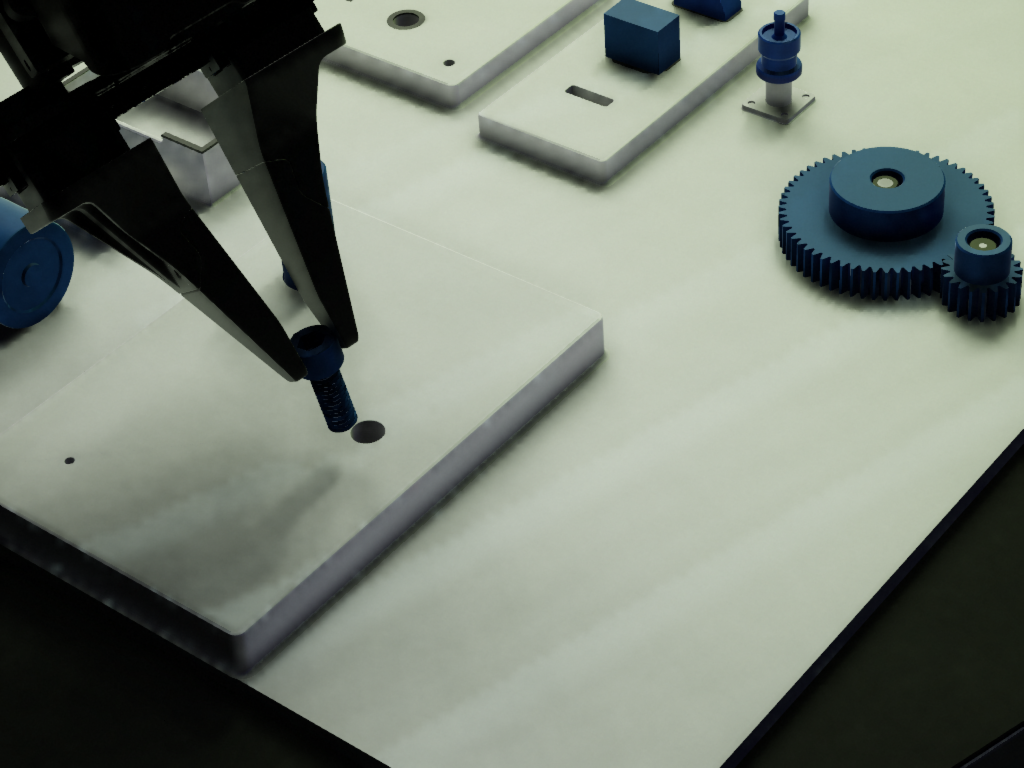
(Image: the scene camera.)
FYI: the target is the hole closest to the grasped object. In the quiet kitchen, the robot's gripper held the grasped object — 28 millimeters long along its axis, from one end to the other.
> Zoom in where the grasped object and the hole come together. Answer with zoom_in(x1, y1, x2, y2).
zoom_in(190, 290, 420, 520)
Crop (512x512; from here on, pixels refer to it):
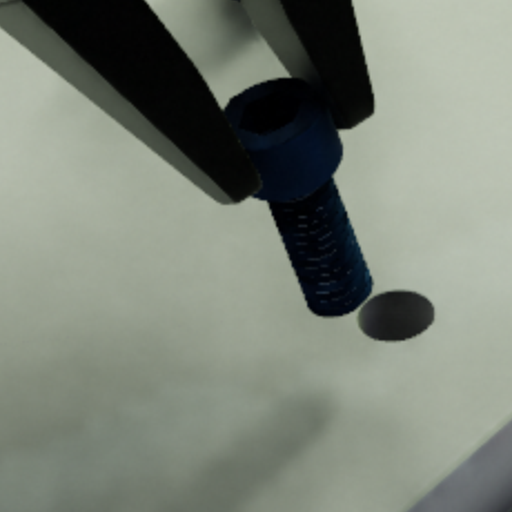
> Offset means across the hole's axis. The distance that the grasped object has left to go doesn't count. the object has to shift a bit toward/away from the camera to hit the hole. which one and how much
away, 6.4 mm
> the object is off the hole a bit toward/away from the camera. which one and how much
toward, 6.4 mm
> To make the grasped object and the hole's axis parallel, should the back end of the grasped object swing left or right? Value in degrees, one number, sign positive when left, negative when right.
-10
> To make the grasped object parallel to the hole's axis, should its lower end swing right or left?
left
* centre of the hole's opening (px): (395, 315)
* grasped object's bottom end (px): (341, 295)
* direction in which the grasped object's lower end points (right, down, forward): [0.24, 0.74, 0.63]
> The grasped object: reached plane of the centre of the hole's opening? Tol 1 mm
no
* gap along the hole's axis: 9.6 mm
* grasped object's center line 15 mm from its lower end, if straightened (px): (326, 196)
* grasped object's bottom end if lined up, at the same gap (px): (387, 253)
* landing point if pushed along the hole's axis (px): (350, 357)
